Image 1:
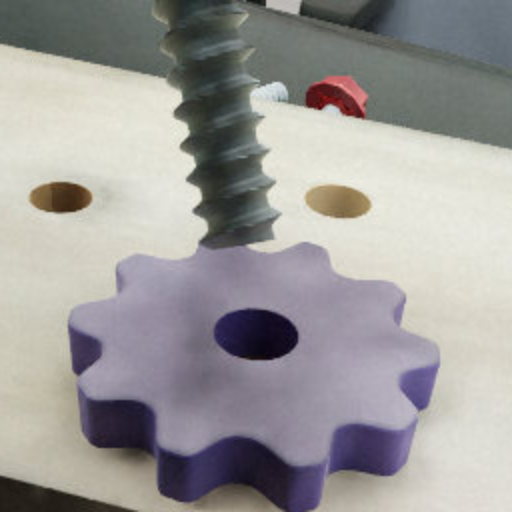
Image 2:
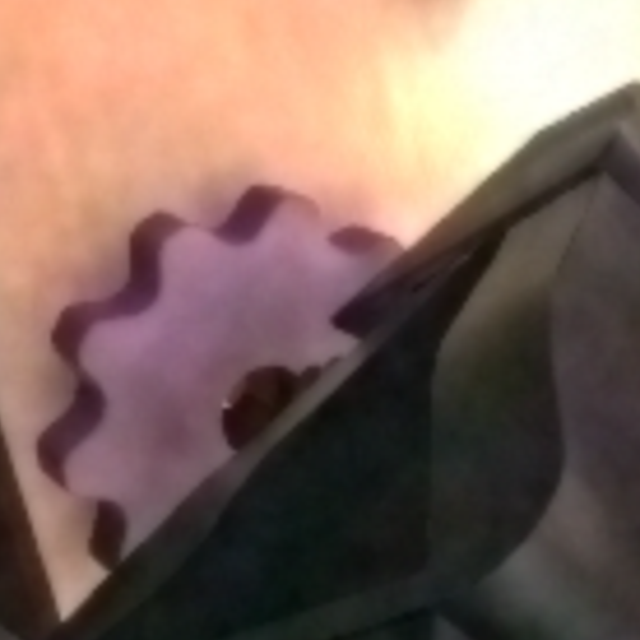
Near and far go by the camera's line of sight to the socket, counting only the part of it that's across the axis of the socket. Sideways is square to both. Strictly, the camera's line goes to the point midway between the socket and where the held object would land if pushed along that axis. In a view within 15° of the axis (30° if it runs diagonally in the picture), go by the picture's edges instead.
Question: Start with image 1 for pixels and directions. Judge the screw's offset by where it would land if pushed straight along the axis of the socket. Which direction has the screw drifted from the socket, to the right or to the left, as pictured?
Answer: It has drifted to the left.

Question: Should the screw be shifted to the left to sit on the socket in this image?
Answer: No

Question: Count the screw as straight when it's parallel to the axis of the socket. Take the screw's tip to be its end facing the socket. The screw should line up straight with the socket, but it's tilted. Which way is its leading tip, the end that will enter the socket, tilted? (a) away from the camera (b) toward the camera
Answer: b

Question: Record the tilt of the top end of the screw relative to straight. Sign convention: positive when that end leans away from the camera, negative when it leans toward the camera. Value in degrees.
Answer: 29.7°

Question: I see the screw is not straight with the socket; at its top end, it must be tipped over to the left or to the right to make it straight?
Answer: It must be tipped to the right.

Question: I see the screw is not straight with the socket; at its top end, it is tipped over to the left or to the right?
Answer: It is tipped to the left.

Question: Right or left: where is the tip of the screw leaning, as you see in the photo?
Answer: right

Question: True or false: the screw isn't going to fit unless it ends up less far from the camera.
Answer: True

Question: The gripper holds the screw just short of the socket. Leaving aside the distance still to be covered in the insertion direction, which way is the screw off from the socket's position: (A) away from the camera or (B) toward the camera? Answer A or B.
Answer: A
